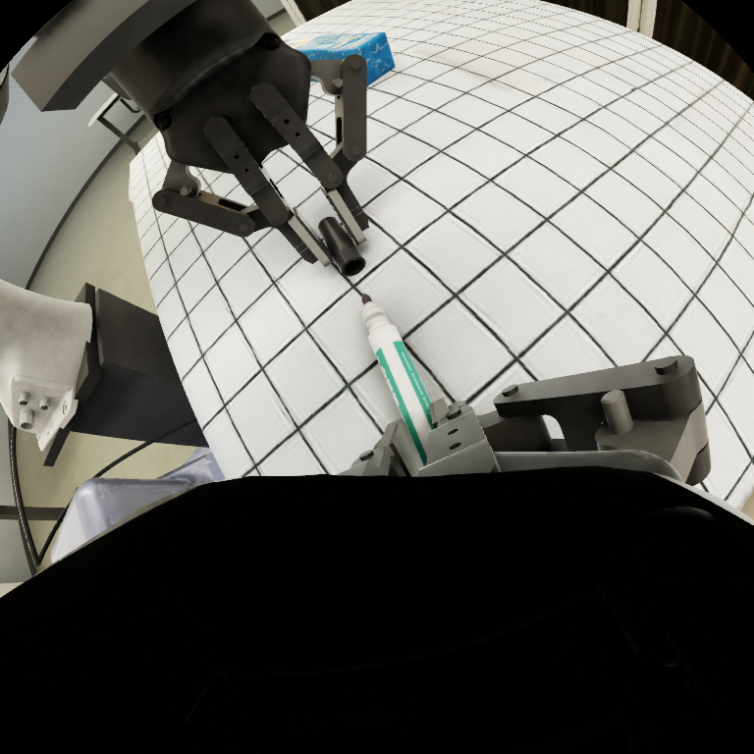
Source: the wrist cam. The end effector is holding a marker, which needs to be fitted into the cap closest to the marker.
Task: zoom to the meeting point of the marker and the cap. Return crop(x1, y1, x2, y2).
crop(320, 210, 450, 340)
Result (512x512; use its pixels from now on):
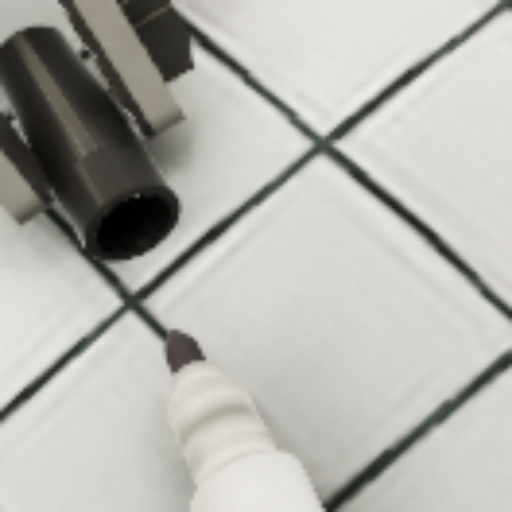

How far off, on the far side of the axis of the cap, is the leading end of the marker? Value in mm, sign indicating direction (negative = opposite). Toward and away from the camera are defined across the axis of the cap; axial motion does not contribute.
-5.3

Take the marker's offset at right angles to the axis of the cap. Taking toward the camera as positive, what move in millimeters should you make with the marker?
-5.3 mm

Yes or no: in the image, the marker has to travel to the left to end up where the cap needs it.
No

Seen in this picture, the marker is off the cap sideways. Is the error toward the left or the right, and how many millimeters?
Toward the left, 2.9 mm

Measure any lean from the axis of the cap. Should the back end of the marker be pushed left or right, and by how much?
Right, 4°

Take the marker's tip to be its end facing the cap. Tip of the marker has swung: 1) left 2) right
2
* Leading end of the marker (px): x=172, y=331
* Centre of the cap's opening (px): x=133, y=225
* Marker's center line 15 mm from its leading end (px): x=213, y=417
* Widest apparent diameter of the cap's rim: 82 px
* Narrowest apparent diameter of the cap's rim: 50 px
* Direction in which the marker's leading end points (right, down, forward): [-0.37, -0.86, 0.35]
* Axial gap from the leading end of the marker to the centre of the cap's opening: 23.5 mm
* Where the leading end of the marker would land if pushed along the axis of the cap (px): x=104, y=216
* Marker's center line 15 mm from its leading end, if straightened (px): x=220, y=414
